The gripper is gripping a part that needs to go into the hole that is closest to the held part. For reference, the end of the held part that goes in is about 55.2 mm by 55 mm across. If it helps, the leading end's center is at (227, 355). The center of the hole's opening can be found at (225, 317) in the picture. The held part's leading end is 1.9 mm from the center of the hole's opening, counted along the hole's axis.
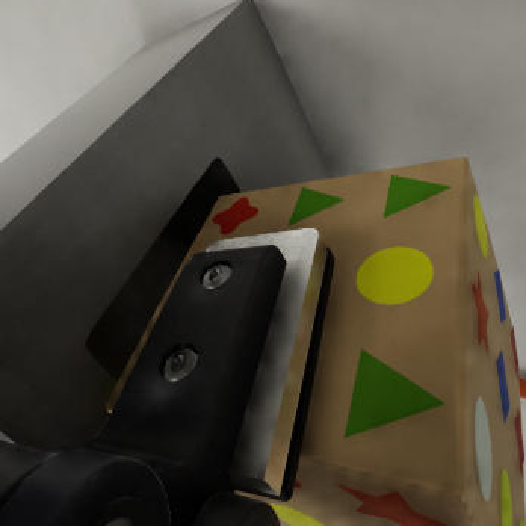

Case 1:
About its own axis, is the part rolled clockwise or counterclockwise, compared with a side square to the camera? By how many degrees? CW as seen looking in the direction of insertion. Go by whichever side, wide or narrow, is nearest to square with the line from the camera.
Clockwise, 29°
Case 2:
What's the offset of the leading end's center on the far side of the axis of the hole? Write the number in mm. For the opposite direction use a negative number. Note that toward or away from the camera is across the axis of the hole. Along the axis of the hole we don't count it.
0
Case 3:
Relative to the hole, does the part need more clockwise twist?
Yes.
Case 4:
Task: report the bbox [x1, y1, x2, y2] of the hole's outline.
[80, 152, 305, 501]
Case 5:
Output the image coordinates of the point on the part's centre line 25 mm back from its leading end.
(327, 366)
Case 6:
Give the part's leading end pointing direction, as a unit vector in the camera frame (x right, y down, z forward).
[-0.77, 0.13, 0.62]
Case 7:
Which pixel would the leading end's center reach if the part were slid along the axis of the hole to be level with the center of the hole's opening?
(221, 355)
